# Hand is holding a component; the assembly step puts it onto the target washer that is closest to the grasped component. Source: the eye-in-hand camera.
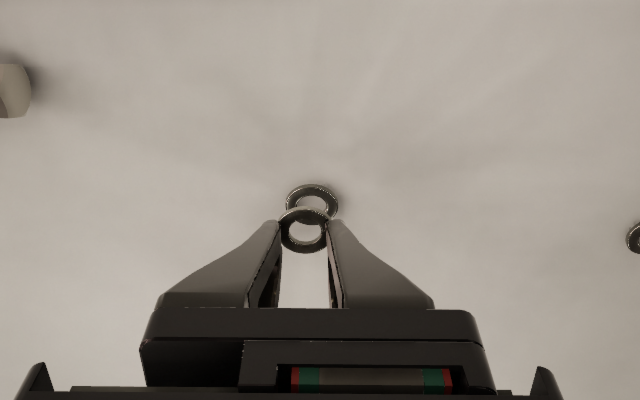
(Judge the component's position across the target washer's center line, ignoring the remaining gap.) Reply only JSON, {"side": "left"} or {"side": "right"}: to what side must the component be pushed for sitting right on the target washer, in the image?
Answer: {"side": "right"}
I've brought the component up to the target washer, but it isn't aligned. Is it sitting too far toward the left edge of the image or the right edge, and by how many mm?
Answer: The left edge, 2.0 mm
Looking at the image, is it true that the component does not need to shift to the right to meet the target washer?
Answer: No
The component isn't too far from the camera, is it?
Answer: No, it isn't.
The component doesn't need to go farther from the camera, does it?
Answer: Yes, it does.
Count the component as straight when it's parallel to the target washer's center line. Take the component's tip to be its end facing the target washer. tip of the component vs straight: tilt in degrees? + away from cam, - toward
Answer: +6°
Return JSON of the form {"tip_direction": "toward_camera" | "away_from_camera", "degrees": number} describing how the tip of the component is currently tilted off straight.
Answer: {"tip_direction": "away_from_camera", "degrees": 6}
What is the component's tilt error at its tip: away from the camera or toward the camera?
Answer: The tip is off by 6° away from the camera.
